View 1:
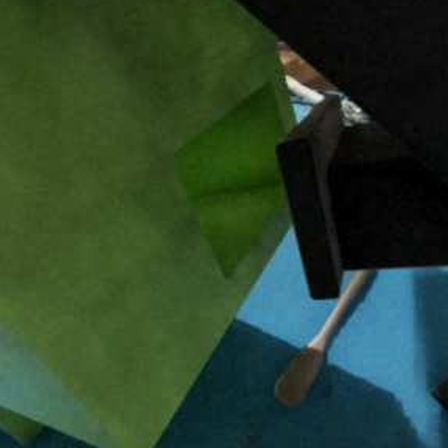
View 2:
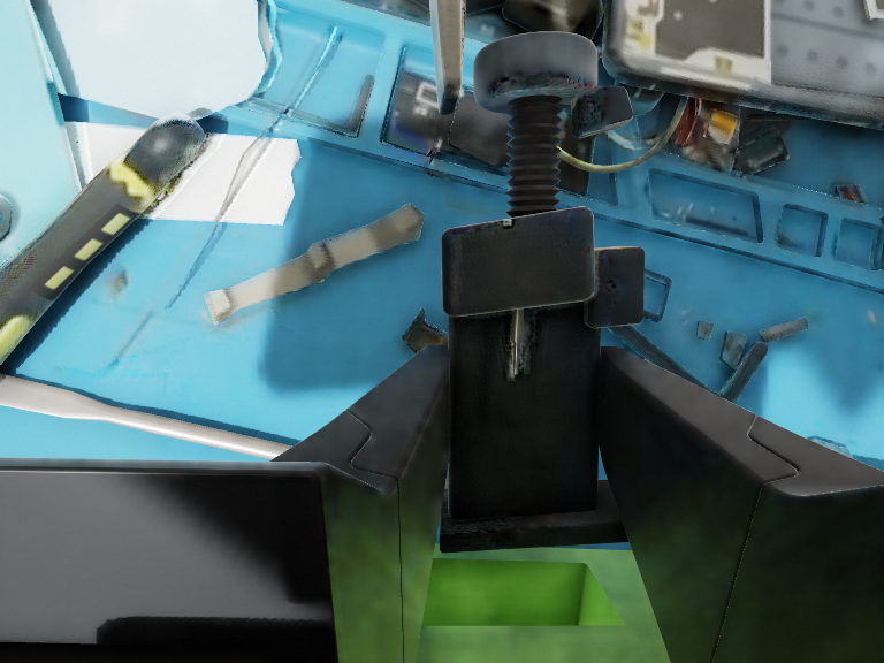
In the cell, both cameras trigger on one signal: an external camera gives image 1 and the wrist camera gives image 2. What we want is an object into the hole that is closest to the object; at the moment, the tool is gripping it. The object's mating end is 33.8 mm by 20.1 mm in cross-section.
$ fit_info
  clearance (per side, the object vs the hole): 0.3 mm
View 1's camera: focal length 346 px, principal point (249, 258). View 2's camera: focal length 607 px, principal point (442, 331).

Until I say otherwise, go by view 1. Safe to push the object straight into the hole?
Not yet. Tilt the object's back end 8° nearer to the camera, pivoting on its leading end. Twist it 7° anticlockwise, as seen from its back end. Shift the object 0.3 cm toward the top of the picture and 0.2 cm further from the camera. Then push it straight in.
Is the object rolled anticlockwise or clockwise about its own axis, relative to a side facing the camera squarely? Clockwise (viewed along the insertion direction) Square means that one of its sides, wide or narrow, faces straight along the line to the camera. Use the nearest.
anticlockwise
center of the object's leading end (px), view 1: (315, 181)
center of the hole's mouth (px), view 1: (251, 169)
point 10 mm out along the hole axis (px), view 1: (306, 159)
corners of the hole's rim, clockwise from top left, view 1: (165, 149), (271, 80), (299, 180), (226, 282)
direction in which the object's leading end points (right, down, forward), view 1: [-0.91, 0.08, 0.41]
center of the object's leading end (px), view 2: (533, 523)
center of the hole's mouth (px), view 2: (513, 590)
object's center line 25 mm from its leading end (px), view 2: (529, 389)
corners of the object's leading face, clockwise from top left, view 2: (440, 504), (611, 497), (644, 546), (439, 554)
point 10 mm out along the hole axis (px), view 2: (519, 538)
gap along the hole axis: 1.2 cm
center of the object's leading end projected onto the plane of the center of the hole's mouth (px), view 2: (525, 583)
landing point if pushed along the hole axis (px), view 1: (249, 190)
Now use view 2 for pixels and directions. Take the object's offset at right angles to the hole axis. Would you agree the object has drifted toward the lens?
No
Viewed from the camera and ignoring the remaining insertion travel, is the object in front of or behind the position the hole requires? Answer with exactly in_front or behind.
behind
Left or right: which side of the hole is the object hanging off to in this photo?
right
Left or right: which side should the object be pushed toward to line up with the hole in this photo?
left
